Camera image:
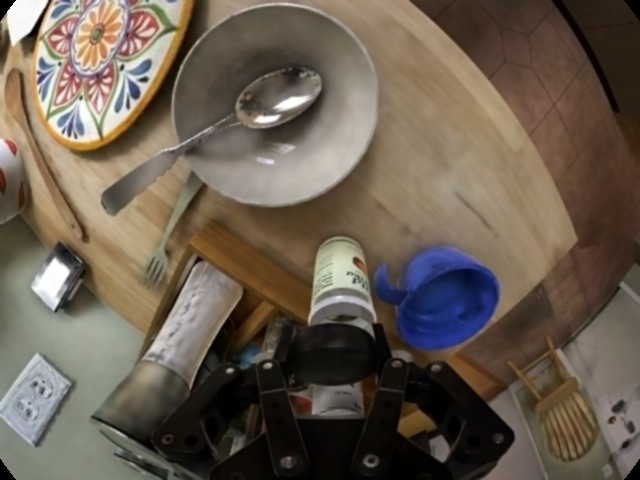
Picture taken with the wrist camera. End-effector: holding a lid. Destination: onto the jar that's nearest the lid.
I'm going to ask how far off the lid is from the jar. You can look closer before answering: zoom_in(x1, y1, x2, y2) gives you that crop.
zoom_in(250, 240, 420, 410)
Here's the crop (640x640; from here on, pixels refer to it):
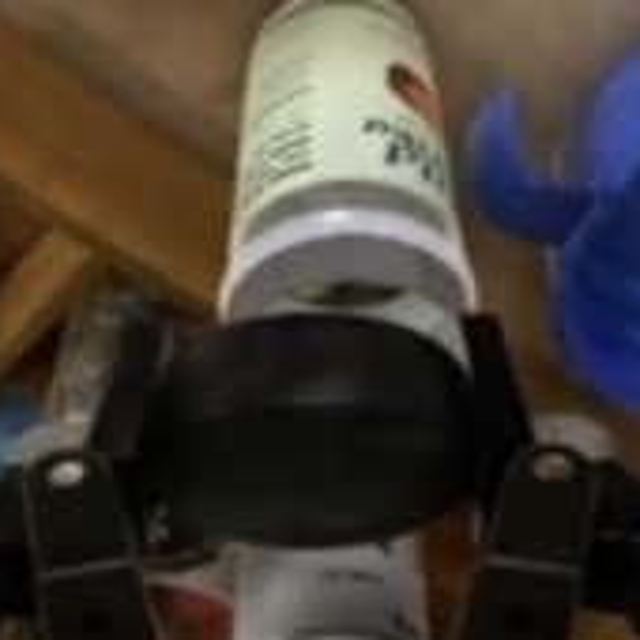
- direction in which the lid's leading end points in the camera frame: [0.03, -0.58, 0.81]
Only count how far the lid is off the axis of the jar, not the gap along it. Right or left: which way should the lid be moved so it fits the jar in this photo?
right
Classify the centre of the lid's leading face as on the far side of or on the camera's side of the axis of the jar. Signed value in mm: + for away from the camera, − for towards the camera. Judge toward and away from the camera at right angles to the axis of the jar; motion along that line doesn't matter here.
-7
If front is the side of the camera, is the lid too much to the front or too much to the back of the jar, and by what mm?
Too much to the front, 7 mm.
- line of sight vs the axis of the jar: 47°
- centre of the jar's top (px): [349, 369]
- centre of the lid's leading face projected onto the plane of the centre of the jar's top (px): [311, 344]
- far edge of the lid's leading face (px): [314, 475]
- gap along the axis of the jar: 13 mm
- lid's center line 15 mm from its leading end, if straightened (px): [310, 477]
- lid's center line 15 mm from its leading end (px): [311, 485]
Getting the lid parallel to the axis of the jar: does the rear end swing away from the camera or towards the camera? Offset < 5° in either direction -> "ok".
towards
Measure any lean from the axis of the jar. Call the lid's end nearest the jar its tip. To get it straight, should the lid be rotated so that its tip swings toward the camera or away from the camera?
Away from the camera
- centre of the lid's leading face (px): [311, 403]
